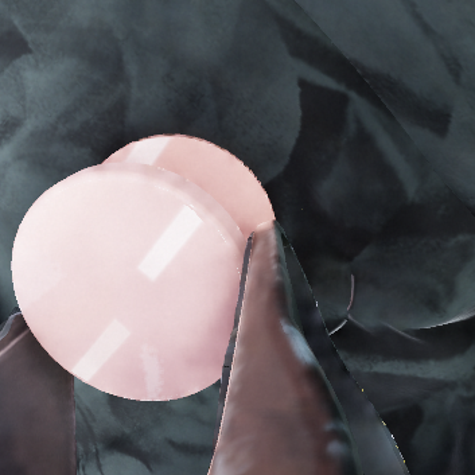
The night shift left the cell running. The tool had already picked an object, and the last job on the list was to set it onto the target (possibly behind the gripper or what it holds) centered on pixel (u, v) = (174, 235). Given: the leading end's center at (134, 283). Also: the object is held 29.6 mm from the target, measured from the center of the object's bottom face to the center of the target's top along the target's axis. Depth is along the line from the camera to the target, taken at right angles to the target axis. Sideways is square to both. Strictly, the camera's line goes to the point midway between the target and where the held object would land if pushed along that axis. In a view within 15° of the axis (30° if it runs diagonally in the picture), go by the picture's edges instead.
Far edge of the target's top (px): (134, 308)
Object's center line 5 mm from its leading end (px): (126, 293)
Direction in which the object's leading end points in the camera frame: [0.31, -0.34, 0.89]
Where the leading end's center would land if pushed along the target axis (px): (163, 231)
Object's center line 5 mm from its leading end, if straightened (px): (127, 294)
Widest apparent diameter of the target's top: 203 px
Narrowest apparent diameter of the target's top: 180 px
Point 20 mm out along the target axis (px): (157, 269)
